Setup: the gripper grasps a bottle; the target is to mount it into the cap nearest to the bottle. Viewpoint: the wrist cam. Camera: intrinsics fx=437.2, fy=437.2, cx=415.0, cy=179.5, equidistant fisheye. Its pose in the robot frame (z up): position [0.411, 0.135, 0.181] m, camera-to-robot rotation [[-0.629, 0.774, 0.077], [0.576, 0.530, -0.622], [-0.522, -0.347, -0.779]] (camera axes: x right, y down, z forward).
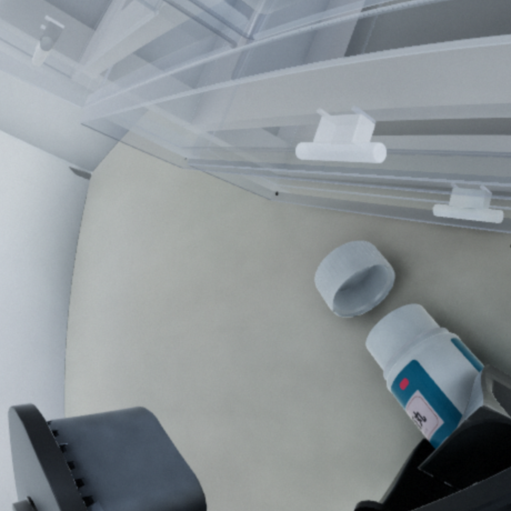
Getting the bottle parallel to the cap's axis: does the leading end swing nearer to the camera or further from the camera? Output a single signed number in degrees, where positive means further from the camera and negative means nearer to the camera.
-1
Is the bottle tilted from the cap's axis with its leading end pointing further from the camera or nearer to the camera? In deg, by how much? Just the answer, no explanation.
1° further
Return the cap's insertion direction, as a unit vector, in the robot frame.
[0.00, -1.00, 0.00]
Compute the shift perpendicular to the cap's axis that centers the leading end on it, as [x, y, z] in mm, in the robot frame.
[1.6, 0.0, -0.9]
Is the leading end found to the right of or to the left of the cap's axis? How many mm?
1 mm right
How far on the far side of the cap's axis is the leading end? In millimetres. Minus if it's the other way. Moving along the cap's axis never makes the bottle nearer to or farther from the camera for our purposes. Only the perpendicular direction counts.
-1
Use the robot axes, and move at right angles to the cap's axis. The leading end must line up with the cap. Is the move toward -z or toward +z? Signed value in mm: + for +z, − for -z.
-1
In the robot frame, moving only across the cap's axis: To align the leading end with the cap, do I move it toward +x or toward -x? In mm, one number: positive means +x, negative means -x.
2
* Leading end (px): (395, 328)
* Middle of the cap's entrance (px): (364, 292)
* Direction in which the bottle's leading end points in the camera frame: [-0.57, -0.52, 0.63]
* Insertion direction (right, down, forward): [-0.58, -0.53, 0.62]
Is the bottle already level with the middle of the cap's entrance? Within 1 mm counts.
No
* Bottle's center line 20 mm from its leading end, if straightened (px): (422, 361)
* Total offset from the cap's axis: 2 mm
